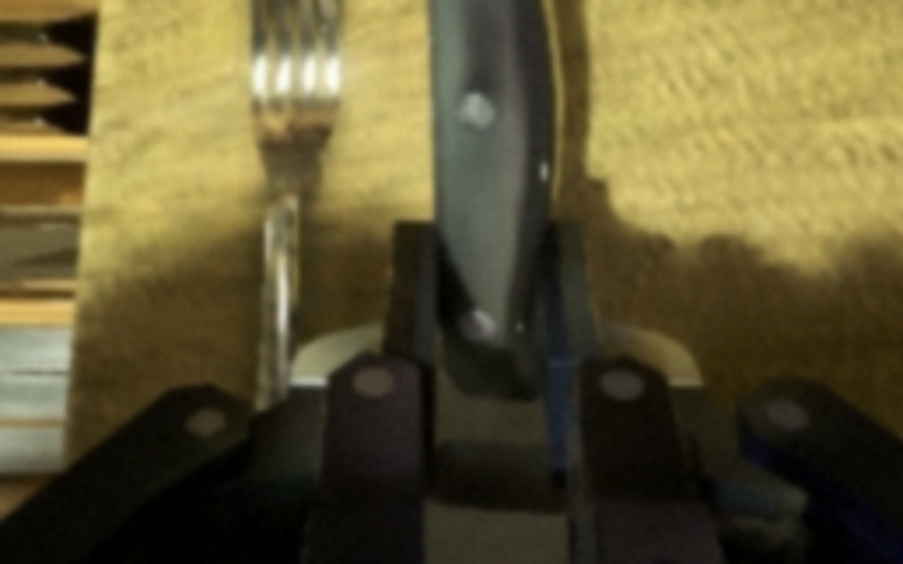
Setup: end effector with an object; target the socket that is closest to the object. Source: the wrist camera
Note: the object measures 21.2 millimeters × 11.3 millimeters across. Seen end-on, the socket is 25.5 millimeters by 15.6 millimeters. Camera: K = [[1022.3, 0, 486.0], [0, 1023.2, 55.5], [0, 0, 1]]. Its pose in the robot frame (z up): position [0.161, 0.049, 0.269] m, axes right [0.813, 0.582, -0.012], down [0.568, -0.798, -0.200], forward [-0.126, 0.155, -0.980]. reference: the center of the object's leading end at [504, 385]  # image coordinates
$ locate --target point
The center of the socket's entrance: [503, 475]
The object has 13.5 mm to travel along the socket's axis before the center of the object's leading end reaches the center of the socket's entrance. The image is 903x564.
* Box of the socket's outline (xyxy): [422, 437, 579, 517]
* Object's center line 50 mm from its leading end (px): [501, 129]
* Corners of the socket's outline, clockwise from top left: [438, 437], [579, 447], [574, 517], [422, 504]
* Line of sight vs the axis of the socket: 45°
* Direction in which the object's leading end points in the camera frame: [0.01, 0.92, 0.39]
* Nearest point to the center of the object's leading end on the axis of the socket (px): [501, 413]
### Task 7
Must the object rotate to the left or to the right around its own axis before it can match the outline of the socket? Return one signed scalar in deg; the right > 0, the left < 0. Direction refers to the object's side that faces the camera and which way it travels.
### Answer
2
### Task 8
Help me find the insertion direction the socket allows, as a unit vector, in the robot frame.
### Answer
[0.50, -0.66, -0.56]
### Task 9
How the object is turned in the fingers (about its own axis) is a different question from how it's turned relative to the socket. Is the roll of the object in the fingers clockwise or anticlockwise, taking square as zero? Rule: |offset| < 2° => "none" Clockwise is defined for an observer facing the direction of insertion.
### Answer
Clockwise
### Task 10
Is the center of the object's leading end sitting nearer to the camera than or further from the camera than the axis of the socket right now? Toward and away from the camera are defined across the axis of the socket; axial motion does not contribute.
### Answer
Further
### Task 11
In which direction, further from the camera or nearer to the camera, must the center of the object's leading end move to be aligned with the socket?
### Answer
Nearer
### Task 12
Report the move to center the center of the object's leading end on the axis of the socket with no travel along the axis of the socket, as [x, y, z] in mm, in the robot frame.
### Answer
[1.8, -3.5, 5.7]
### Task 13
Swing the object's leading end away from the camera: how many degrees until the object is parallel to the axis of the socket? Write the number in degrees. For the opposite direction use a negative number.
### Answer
-1
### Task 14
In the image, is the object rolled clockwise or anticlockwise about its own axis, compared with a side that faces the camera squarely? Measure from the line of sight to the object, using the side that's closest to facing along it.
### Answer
Clockwise
